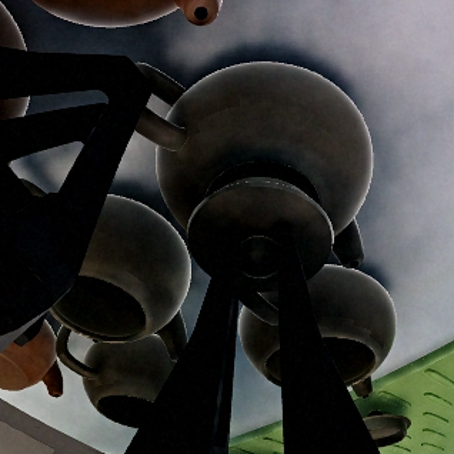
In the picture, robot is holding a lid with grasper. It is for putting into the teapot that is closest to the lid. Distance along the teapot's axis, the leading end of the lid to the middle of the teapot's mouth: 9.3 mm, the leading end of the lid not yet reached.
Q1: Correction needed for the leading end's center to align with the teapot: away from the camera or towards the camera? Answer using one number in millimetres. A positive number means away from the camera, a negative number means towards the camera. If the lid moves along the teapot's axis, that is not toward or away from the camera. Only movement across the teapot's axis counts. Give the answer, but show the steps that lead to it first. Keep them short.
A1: Leading end at (260, 222), teapot at (261, 209)
Gap along the axis ≈ 9.3 mm
Pushed straight in, it lands at (261, 203)
Its miss has a component of 6.2 px towards the camera
Scale that way ≈ 2.28 px/mm
Offset = 6.2 / 2.28 = 2.7 mm
Answer: 2.7

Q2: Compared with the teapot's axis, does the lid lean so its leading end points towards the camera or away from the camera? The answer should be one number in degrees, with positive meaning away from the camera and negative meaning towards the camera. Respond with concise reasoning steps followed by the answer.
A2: If it were straight, the lid would be seen about 42° from end-on
It's seen about 41° from end-on
Its back end leans 42 - 41 = 1° towards the camera, so its leading end points away from the camera
Answer: 1
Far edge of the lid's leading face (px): (259, 261)
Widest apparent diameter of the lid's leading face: 113 px
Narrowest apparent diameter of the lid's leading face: 86 px
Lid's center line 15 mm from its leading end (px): (259, 255)
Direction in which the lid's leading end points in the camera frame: [0.03, -0.55, 0.84]
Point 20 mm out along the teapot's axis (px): (259, 251)
